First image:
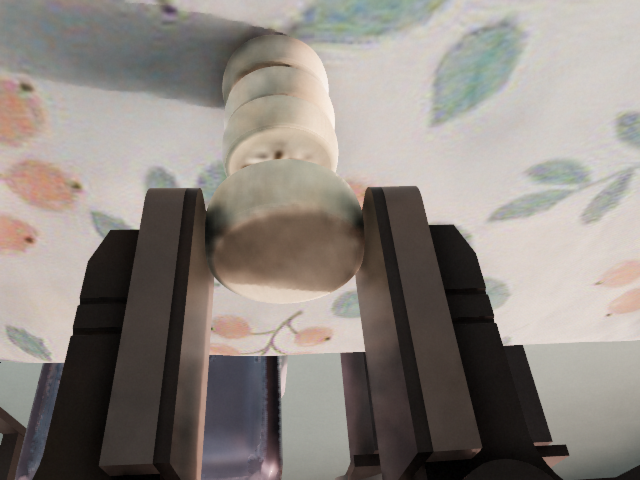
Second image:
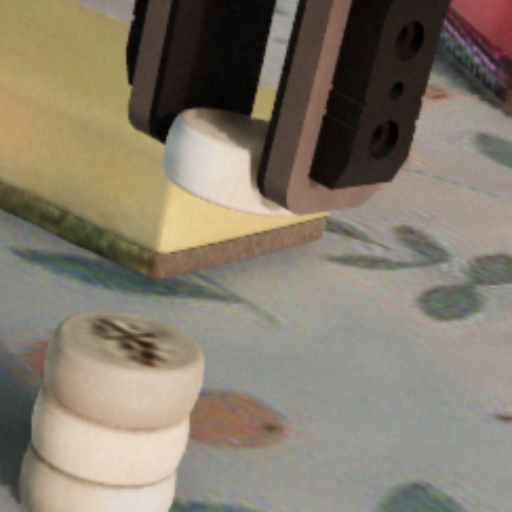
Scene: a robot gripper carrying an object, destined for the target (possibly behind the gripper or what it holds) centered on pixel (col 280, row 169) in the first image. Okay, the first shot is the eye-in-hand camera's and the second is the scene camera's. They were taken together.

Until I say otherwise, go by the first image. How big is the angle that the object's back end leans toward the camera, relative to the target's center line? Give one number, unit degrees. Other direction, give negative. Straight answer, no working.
4

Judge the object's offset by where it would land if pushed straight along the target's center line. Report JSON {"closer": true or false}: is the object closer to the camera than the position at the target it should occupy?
{"closer": true}

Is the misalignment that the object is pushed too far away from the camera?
No

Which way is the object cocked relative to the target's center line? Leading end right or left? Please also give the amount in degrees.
0°
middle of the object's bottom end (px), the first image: (284, 212)
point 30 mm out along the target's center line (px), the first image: (284, 293)
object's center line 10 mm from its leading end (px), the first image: (286, 261)
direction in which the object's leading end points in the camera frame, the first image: [-0.07, -0.76, 0.65]
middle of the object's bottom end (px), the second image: (233, 190)
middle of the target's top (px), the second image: (130, 340)
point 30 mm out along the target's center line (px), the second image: (169, 165)
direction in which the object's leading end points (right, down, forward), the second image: [-0.30, 0.92, 0.26]
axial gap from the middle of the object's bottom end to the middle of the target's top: 24.3 mm
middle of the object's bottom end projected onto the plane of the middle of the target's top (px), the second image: (201, 326)
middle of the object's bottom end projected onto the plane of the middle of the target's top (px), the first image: (280, 111)
